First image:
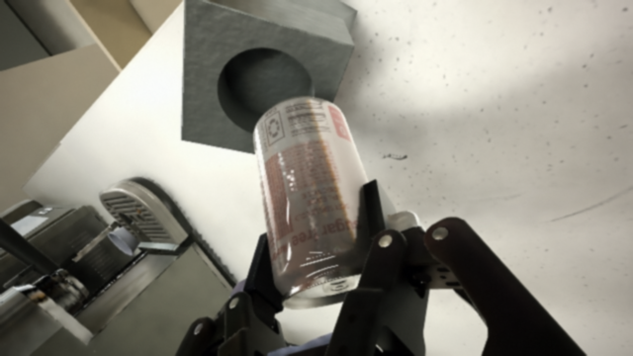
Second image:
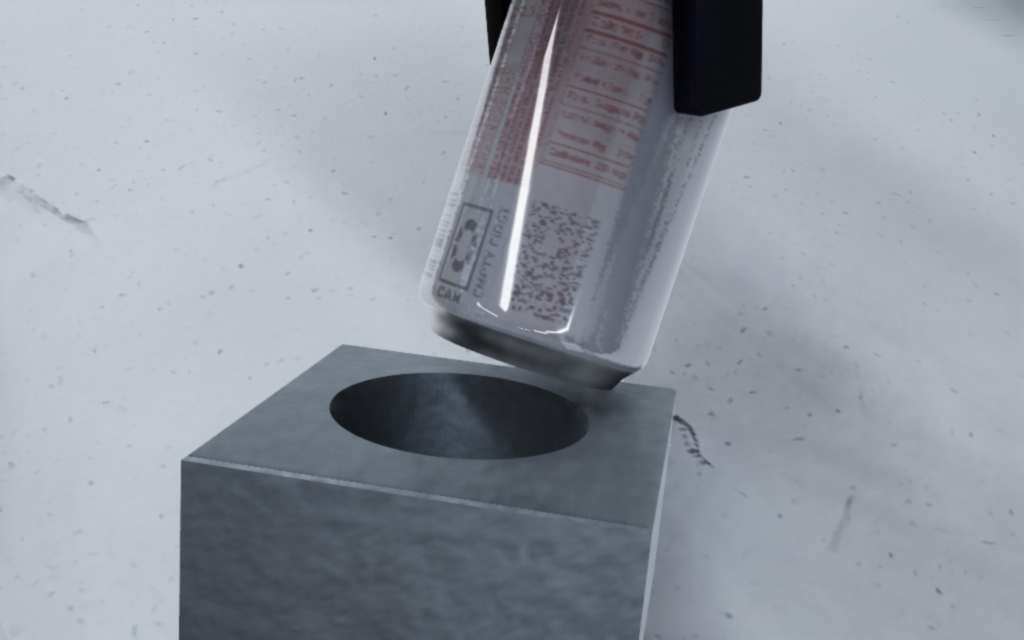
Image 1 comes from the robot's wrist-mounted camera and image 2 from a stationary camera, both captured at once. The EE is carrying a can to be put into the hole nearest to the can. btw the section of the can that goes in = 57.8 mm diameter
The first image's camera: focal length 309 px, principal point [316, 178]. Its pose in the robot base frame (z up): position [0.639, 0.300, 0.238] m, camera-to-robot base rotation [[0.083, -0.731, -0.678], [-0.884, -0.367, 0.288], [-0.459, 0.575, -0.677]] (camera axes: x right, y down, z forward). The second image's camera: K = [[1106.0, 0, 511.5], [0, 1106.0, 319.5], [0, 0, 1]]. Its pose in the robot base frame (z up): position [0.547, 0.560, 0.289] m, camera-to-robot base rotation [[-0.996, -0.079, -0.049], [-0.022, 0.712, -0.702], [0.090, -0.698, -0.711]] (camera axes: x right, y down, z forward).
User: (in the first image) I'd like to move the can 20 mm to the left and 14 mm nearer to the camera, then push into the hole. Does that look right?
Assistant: Not yet. Swing the can's tail end 10° to the left and 14° nearer to the camera, pivoting on its leading end. Then make that move, and guide it straight in.
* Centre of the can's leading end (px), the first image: [297, 123]
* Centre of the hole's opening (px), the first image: [266, 96]
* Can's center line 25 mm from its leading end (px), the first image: [305, 154]
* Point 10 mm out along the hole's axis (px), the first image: [266, 104]
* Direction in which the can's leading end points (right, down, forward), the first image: [-0.22, -0.82, 0.52]
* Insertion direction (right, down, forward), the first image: [-0.07, -0.68, 0.73]
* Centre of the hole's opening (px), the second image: [460, 411]
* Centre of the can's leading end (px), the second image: [521, 360]
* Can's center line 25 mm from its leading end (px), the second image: [553, 261]
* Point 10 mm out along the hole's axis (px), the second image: [463, 369]
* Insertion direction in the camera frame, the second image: [-0.08, 0.97, 0.24]
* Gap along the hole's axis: 8 mm
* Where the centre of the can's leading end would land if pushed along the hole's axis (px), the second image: [518, 389]
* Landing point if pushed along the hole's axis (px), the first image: [297, 117]
